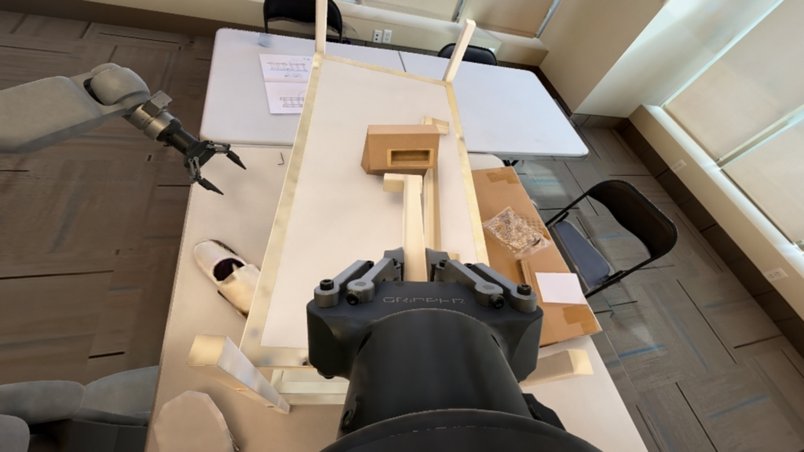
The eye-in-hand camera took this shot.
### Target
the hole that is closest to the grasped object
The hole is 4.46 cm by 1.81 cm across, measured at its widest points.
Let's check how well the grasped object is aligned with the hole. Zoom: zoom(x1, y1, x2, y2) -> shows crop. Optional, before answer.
zoom(320, 120, 470, 270)
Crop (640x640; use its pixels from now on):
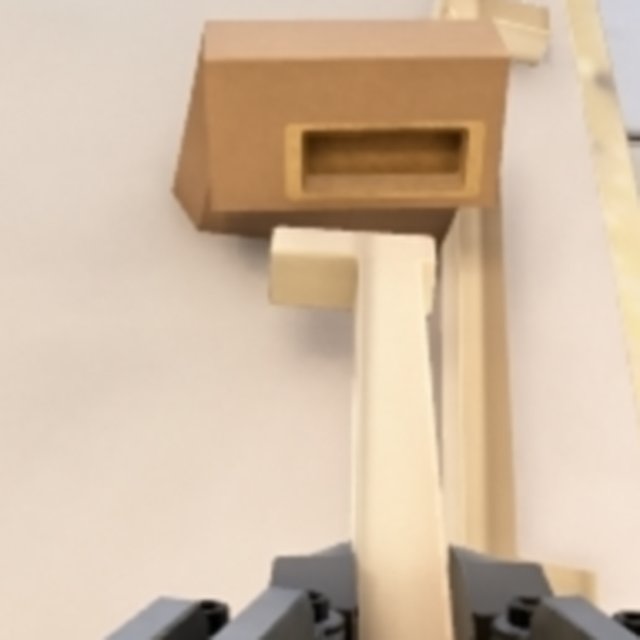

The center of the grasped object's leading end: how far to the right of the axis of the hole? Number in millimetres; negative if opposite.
-13.3

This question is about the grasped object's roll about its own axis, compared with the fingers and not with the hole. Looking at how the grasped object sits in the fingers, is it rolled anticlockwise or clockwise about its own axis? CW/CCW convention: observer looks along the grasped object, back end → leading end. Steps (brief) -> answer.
Across its leading end, its midline runs from (273, 252) to (431, 262)
Square in the fingers, that would run from (273, 255) to (431, 259)
So it's rolled about 2° clockwise
Answer: clockwise

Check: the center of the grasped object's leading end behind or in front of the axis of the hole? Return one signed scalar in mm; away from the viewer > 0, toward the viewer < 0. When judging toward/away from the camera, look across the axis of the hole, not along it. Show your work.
Leading end at (352, 257), hole at (384, 161)
Gap along the axis ≈ 14.7 mm
Pushed straight in, it lands at (348, 232)
Its miss has a component of 63.6 px away from the viewer
Scale that way ≈ 3.37 px/mm
Offset = 63.6 / 3.37 = 18.9 mm
Answer: 18.9

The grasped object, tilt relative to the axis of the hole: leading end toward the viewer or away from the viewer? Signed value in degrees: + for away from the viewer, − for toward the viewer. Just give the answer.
5

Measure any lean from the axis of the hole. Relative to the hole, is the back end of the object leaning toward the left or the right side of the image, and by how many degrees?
Toward the left side, 4 degrees

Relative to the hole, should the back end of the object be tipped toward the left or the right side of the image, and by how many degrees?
Toward the right side, 4 degrees

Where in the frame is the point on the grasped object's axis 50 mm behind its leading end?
(350, 345)

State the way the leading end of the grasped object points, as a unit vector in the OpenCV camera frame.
[0.01, -0.54, 0.84]

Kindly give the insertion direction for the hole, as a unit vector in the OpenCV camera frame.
[-0.07, -0.59, 0.80]
